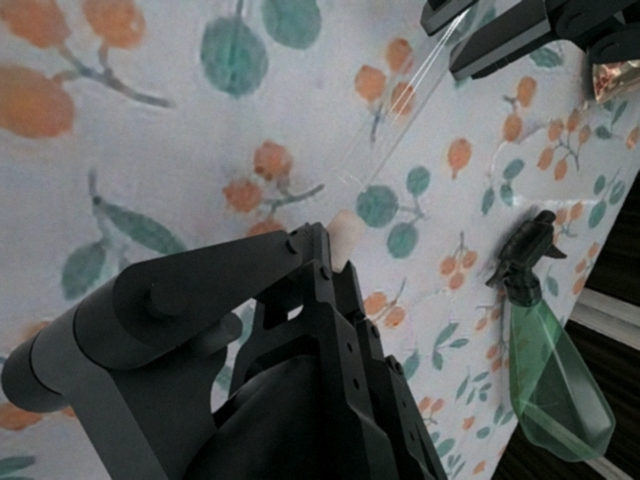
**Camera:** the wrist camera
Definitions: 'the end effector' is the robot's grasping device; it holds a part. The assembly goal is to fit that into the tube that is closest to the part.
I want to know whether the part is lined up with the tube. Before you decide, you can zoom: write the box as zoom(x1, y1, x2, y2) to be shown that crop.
zoom(300, 150, 430, 280)
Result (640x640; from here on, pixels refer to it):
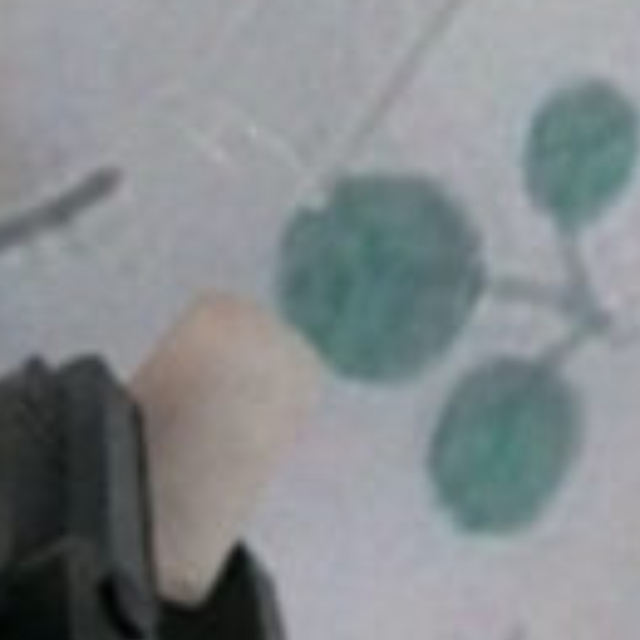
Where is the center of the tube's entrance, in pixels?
(239, 152)
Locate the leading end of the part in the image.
(260, 338)
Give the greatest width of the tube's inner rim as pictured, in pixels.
179
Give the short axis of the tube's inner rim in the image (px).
39
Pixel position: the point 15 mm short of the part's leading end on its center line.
(182, 453)
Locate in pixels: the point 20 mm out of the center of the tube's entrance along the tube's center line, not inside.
(123, 323)
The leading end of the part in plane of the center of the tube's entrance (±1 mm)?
No
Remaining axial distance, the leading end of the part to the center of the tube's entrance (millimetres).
13 mm
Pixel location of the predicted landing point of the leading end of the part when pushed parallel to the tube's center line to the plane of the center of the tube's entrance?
(329, 237)
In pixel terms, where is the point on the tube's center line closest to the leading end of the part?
(165, 261)
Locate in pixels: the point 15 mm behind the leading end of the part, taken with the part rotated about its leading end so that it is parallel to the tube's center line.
(178, 458)
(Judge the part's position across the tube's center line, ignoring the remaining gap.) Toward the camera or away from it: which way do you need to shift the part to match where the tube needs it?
Toward
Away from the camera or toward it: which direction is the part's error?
Away from the camera.
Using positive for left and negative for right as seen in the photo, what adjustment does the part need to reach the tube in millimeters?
+12 mm
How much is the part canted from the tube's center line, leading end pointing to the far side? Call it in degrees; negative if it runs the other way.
16
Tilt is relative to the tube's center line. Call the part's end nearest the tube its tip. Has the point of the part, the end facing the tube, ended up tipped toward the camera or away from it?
Away from it
